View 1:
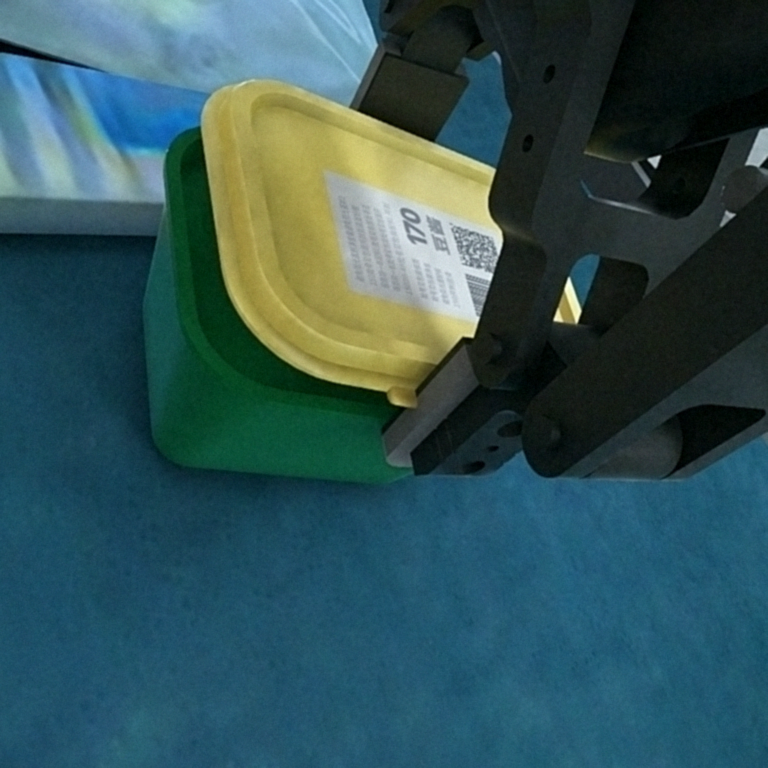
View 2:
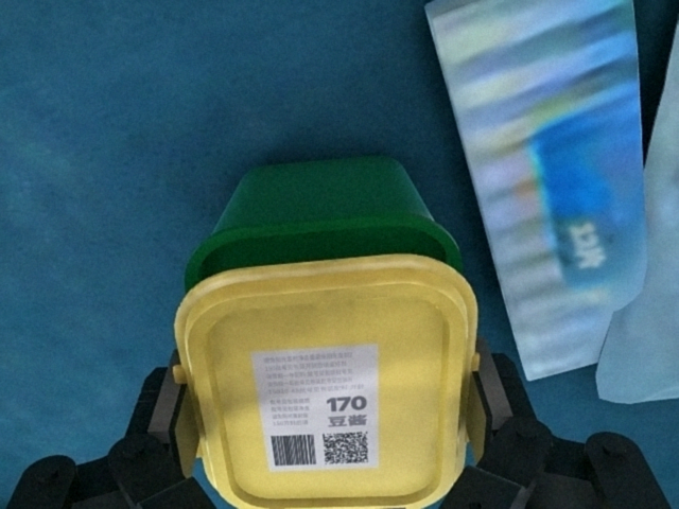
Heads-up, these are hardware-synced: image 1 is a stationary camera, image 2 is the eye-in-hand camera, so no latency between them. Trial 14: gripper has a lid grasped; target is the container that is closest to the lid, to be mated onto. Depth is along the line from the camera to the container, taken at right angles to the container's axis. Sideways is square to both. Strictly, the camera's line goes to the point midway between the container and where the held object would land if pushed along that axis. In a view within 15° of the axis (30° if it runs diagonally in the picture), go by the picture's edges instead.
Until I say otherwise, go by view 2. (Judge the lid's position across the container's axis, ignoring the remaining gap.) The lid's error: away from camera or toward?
Away from the camera.

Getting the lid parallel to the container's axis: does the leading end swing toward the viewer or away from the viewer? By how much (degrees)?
Away, 1 deg

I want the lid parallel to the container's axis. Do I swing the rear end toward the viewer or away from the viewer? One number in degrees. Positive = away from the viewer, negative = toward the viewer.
-1
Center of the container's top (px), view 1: (373, 281)
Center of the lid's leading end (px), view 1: (414, 257)
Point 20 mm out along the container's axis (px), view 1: (422, 225)
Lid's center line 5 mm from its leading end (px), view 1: (427, 242)
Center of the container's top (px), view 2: (327, 359)
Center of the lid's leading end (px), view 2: (329, 398)
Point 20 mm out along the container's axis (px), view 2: (327, 413)
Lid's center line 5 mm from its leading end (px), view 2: (329, 412)
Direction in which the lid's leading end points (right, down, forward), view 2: [-0.03, -0.59, 0.80]
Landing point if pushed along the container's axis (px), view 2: (328, 370)
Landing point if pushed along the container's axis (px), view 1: (389, 285)
